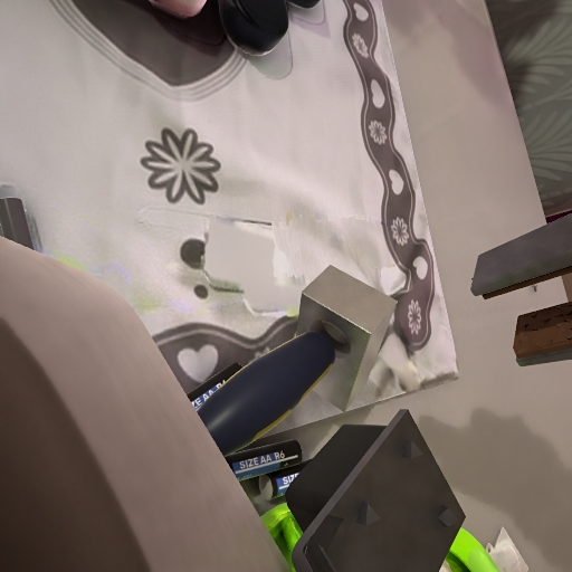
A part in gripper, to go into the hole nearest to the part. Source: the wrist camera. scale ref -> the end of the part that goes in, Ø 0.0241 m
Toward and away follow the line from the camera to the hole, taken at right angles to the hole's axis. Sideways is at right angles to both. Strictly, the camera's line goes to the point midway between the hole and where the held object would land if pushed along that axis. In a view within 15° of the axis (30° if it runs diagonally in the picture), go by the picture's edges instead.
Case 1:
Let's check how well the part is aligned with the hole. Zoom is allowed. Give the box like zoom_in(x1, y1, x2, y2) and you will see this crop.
zoom_in(170, 260, 420, 510)
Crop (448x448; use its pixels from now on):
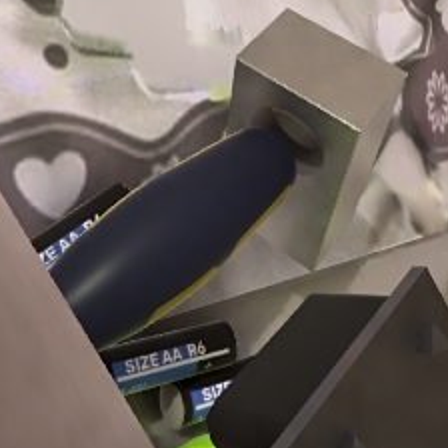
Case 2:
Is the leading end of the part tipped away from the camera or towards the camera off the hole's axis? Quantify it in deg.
Away, 2 degrees
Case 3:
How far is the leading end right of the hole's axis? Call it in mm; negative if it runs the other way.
-0.5
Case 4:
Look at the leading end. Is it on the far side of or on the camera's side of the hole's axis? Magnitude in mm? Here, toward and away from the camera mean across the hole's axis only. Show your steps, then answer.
Leading end at [273, 154], hole at [286, 141]
Gap along the axis ≈ 3.3 mm
Pushed straight in, it lands at [279, 147]
Its miss has a component of 8.7 px away from the camera
Scale that way ≈ 1.93 px/mm
Offset = 8.7 / 1.93 = 4.5 mm
Final answer: Far side, 4.5 mm
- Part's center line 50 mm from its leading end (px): [142, 256]
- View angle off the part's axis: 56 degrees
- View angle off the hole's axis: 56 degrees
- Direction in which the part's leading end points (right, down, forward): [0.70, -0.43, 0.57]
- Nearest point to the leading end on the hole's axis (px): [280, 148]
